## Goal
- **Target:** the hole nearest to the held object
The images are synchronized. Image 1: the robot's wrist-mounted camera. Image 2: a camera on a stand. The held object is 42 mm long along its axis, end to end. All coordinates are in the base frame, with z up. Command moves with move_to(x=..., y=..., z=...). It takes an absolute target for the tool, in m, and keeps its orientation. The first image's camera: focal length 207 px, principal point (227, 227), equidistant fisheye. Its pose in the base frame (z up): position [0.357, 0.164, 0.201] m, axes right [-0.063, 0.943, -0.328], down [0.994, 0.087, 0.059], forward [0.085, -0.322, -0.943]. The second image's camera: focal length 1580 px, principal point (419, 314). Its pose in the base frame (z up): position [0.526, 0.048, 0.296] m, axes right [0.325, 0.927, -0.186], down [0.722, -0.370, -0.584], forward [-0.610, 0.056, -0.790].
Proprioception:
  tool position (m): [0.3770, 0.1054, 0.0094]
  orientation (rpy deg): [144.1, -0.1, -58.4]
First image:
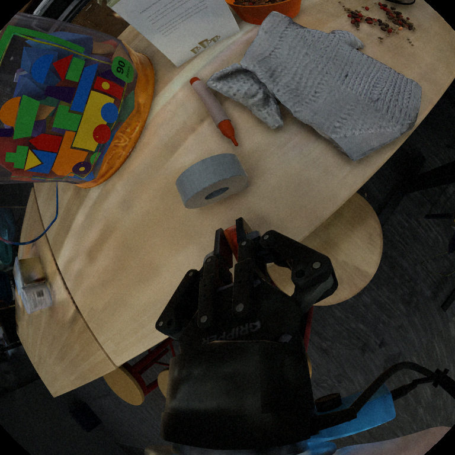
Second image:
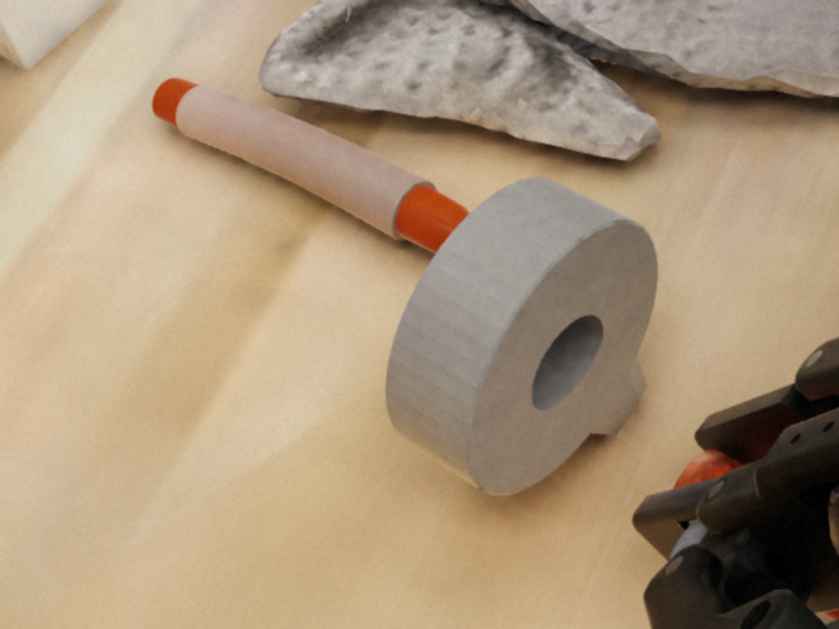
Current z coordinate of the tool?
0.0094 m
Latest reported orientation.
[144.1, -0.1, -58.4]
